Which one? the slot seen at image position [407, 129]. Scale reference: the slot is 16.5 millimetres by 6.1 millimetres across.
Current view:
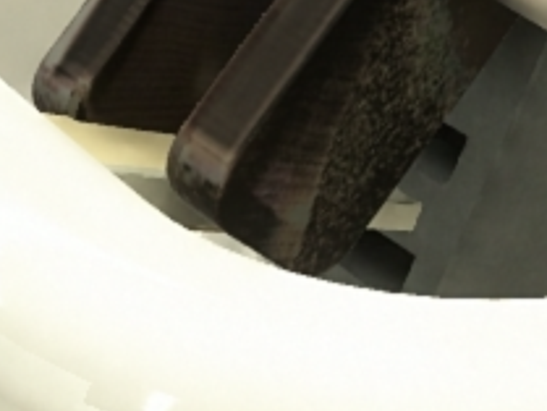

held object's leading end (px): (375,194)
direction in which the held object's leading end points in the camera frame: [0.52, 0.07, 0.85]
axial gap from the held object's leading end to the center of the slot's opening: 7.8 mm
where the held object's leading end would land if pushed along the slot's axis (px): (425,200)

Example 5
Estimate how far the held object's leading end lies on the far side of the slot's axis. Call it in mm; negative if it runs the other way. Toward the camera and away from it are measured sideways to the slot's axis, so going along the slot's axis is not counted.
-4.2

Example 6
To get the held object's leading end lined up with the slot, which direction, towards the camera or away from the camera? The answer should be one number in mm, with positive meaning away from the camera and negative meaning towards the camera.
4.2

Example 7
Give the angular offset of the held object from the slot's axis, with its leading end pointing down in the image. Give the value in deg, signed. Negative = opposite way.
-1

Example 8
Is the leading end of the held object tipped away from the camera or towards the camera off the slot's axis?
away

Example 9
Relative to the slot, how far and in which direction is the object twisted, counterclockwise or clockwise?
It's twisted 3° counterclockwise.

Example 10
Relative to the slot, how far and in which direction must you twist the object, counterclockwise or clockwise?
Twist it 3° clockwise.
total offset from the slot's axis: 8.3 mm
